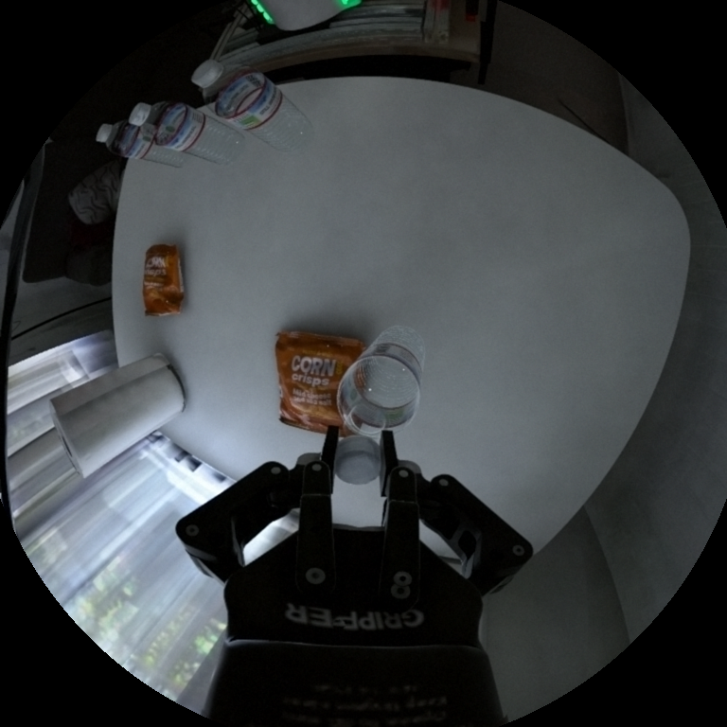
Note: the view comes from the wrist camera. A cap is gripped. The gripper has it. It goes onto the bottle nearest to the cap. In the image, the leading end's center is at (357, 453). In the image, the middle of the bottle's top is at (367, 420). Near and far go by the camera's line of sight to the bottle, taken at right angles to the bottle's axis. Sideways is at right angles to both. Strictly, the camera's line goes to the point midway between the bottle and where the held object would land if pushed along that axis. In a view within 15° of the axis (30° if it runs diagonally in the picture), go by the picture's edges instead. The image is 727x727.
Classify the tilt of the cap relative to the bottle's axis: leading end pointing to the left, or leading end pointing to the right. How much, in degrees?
14.8° left

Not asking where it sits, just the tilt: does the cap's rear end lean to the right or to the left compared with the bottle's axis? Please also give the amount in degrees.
14.8° right

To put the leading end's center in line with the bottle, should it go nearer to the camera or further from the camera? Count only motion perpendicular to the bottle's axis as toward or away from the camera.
nearer

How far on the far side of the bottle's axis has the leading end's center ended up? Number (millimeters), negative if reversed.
10
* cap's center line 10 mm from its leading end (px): (357, 464)
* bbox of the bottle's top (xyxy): [345, 400, 389, 438]
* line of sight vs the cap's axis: 38.4°
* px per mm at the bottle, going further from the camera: 1.3
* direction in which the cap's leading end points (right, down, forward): [-0.02, -0.33, 0.94]
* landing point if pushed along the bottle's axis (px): (366, 433)
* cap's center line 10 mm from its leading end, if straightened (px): (352, 463)
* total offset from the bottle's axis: 11 mm
